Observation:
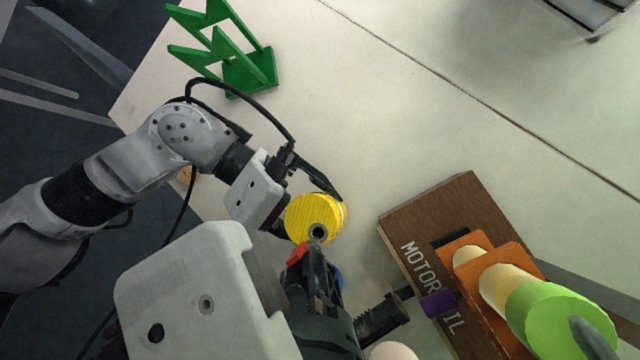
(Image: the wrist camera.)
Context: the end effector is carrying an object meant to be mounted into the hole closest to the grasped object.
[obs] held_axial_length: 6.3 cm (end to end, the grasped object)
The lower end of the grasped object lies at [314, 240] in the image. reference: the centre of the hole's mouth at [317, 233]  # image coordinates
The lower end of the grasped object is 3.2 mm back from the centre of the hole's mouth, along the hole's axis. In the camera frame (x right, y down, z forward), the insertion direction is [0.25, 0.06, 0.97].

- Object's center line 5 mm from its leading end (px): [313, 242]
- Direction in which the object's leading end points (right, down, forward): [0.12, -0.12, 0.99]
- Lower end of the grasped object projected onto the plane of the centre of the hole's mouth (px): [315, 240]
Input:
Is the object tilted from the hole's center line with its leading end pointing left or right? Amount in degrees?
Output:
Can't tell exactly from this view: probably between 15 degrees left and 34 degrees right. A closer look or another angle would help.
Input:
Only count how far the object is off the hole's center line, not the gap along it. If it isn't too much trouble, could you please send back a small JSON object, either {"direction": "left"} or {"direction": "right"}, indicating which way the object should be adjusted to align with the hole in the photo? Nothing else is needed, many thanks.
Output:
{"direction": "right"}
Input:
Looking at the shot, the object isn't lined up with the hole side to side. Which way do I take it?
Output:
Right
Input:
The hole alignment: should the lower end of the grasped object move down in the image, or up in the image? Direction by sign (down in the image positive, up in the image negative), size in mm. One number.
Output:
-7.5
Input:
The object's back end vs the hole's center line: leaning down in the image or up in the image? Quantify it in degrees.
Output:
Unclear from this view: somewhere between 22 degrees up and 25 degrees down. I'd look again from closer, or from another side.
